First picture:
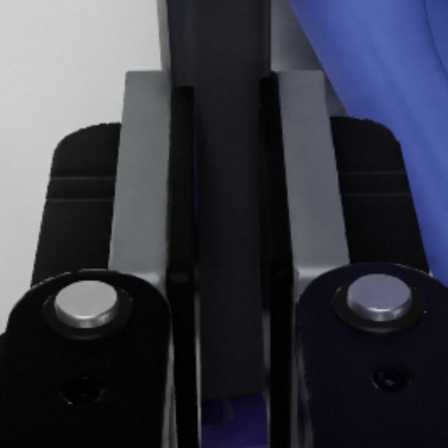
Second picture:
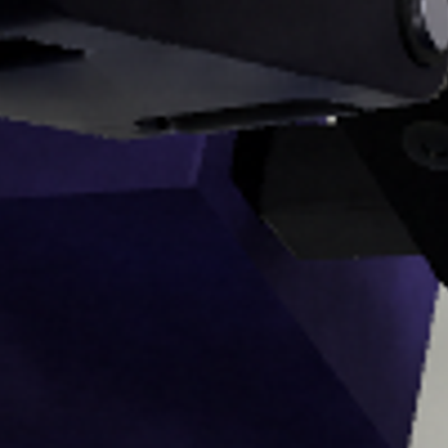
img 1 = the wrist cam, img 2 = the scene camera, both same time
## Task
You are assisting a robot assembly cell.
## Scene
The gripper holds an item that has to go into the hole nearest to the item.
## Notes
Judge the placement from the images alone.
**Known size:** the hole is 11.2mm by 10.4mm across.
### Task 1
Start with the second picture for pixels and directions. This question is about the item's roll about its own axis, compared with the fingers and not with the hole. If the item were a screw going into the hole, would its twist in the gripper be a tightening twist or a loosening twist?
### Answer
It would be a loosening twist of 11 degrees.
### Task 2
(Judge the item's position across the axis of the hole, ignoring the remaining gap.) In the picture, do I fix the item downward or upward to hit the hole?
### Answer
Fix it upward in the picture.
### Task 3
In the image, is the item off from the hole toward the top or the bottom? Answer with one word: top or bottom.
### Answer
bottom
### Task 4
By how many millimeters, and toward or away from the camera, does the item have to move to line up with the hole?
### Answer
3.5 mm away from the camera.
